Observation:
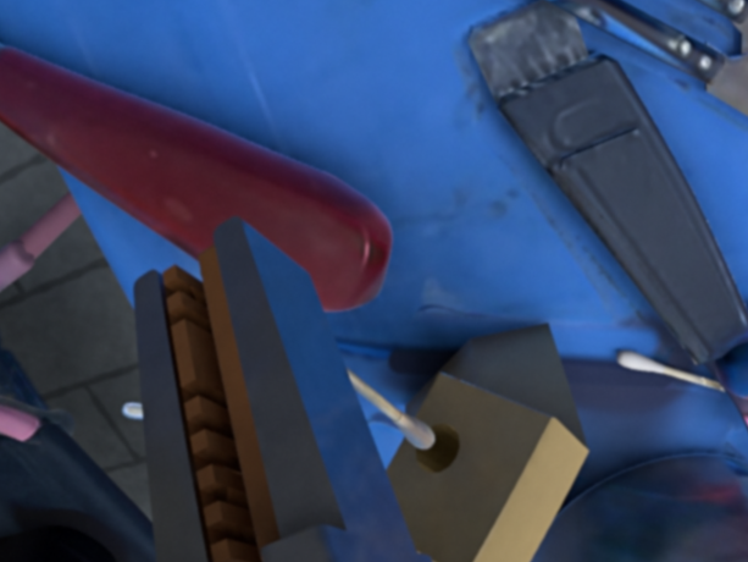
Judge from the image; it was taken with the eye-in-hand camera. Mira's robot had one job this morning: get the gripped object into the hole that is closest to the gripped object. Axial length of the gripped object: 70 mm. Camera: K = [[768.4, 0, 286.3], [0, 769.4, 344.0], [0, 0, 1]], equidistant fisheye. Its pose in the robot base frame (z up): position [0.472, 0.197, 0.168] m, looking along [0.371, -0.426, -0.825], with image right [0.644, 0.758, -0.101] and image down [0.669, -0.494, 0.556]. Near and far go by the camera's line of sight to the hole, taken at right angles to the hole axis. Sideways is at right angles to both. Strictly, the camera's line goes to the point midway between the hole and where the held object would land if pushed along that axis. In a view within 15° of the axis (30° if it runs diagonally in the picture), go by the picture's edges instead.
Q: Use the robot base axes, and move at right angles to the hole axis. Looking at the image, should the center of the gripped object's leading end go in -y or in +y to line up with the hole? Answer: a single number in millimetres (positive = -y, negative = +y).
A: 1.4

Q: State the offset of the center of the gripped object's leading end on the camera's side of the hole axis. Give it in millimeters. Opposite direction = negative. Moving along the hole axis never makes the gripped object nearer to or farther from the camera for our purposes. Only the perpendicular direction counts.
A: 2.4

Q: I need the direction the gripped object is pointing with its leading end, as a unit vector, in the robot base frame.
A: [0.89, -0.11, -0.44]

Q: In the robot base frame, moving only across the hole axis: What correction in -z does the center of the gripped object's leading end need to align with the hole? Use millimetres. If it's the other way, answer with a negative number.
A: 1.8

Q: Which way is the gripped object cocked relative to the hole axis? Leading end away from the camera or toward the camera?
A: away

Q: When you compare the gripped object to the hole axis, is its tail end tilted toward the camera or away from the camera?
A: toward
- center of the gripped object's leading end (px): (428, 441)
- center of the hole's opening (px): (437, 448)
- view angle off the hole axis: 37 degrees
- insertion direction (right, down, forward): [0.64, 0.43, 0.64]
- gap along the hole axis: 7.0 mm
